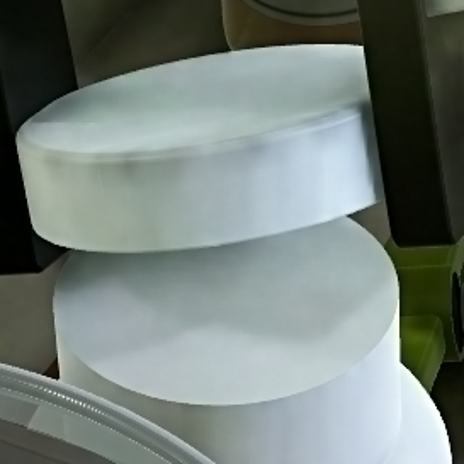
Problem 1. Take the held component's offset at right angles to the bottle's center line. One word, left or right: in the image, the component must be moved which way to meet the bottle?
left
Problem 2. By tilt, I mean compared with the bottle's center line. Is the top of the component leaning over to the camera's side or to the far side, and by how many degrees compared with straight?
To the far side, 22 degrees.
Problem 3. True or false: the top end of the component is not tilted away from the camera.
False
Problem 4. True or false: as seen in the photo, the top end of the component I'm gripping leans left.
True
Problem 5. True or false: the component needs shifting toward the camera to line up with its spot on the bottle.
True
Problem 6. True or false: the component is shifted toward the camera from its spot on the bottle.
False
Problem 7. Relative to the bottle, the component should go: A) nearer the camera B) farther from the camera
A
